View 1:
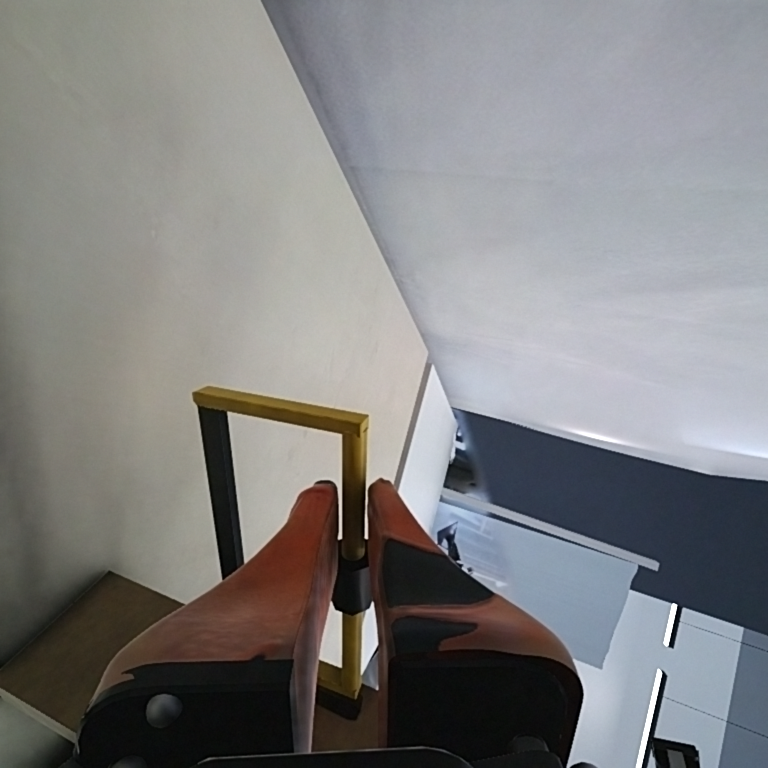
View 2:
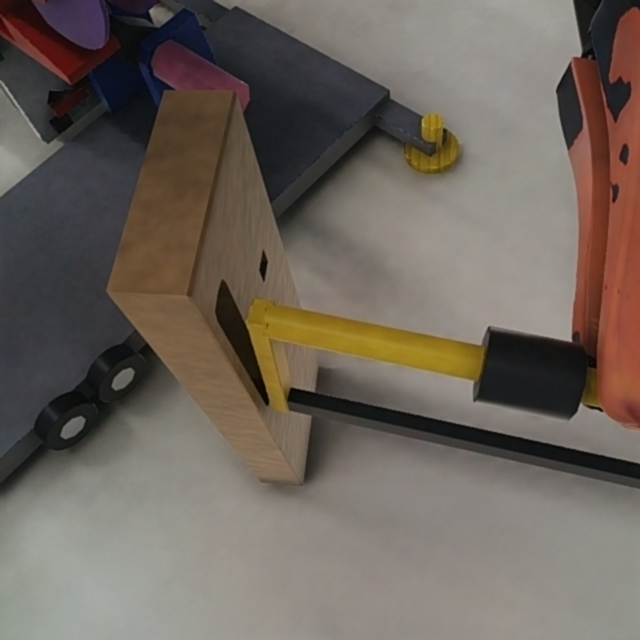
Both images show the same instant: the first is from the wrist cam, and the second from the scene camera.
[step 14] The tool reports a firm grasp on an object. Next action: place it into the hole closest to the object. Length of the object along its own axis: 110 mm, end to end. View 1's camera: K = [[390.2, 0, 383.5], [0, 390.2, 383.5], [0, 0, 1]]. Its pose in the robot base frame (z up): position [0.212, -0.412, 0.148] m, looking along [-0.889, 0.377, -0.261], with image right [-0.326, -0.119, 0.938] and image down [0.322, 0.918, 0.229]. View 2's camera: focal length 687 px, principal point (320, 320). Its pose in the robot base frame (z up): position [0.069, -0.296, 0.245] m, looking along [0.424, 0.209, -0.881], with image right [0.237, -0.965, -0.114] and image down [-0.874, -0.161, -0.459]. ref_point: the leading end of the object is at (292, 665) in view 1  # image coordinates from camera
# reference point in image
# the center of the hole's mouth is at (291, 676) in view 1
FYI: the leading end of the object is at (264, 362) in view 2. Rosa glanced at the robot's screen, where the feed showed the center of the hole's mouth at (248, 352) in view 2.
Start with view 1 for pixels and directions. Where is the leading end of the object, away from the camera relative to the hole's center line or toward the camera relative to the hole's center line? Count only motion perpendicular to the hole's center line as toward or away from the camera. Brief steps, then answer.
View 1: leading end at (292, 665), hole at (291, 676)
View 2: leading end at (264, 362), hole at (248, 352)
Let g be the gap along the axis, d the offset away from view 1's camera, and s the offset to the right in view 1
s ≈ 0.6 mm
In view 1 it looks 3.6 mm out along the axis: 0.42 g + 0.91 d = 3.6
In view 2 it looks 3.9 mm out along the axis: 0.97 g + 0.05 d - 0.25 s = 3.9
Solving: g = 4.1 mm, d = 2.1 mm
So: away

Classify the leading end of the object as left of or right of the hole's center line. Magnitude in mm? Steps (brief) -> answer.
Leading end at (292, 665), hole at (291, 676)
Gap along the axis ≈ 4.1 mm
Pushed straight in, it lands at (292, 670)
Its miss has a component of 1.7 px right
Scale that way ≈ 2.74 px/mm
Offset = 1.7 / 2.74 = 0.6 mm
So: 0.6 mm right

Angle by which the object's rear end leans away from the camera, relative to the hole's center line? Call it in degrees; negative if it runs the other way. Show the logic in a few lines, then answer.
Leading end at (292, 665)
50 mm back along its center line: (285, 564)
If it were straight, that would be at (287, 583)
The difference has a component of 19.7 px away from the camera
At about 2.7 px/mm, that's 19.7 / 2.7 = 7.3 mm
Its rear end leans asin(7.3 / 50) = 8° that way, so its leading end points toward the camera
So: 8
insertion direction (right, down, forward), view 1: [-0.08, 0.87, 0.48]
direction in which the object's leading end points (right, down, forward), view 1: [-0.04, 0.93, 0.35]
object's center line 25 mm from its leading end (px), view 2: (369, 385)
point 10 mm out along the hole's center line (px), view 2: (289, 355)
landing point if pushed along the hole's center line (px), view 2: (247, 361)

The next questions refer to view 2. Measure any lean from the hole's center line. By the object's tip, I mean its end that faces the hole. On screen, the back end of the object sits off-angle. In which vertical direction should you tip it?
Up

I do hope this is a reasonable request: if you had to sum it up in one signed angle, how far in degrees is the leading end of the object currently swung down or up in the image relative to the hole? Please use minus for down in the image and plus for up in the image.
+8°
